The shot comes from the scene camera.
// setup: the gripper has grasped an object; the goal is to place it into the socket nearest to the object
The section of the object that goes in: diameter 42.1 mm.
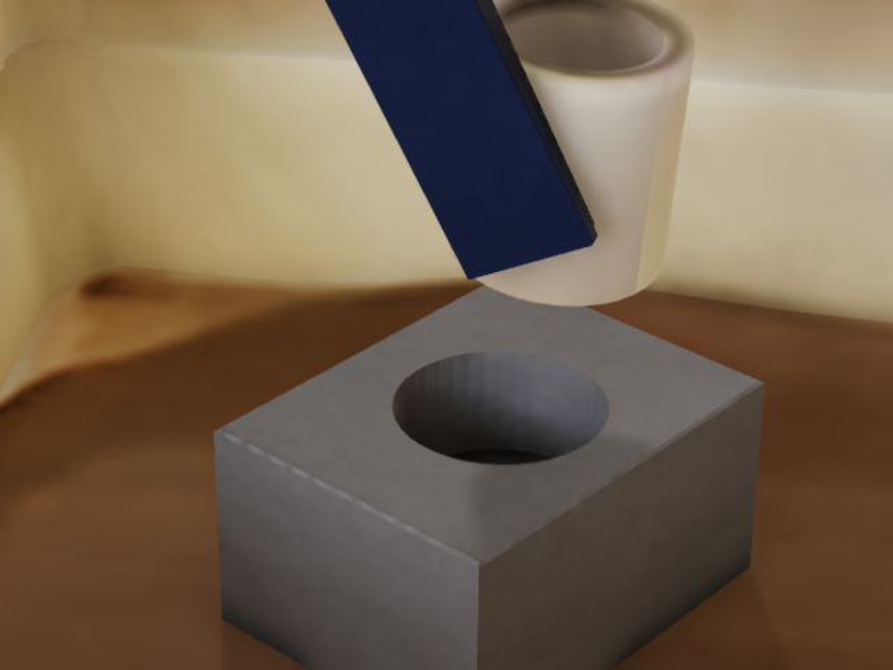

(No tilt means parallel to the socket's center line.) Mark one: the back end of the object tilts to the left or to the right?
right
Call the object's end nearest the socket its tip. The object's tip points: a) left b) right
a
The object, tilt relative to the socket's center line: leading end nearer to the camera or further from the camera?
further
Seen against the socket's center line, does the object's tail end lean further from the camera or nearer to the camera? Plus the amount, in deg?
nearer, 2 deg
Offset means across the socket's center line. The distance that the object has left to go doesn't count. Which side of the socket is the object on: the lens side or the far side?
the far side
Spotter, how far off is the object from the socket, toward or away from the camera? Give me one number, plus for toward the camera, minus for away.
-7 mm
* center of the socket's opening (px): (500, 405)
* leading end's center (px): (555, 251)
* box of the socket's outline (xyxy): [392, 351, 608, 464]
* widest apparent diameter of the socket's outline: 216 px
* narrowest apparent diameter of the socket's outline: 113 px
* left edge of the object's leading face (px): (448, 241)
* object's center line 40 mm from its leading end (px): (578, 67)
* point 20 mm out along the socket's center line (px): (502, 318)
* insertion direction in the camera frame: [-0.01, 0.87, 0.50]
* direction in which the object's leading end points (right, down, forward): [-0.08, 0.84, 0.53]
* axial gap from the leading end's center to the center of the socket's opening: 32 mm
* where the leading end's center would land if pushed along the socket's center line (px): (551, 390)
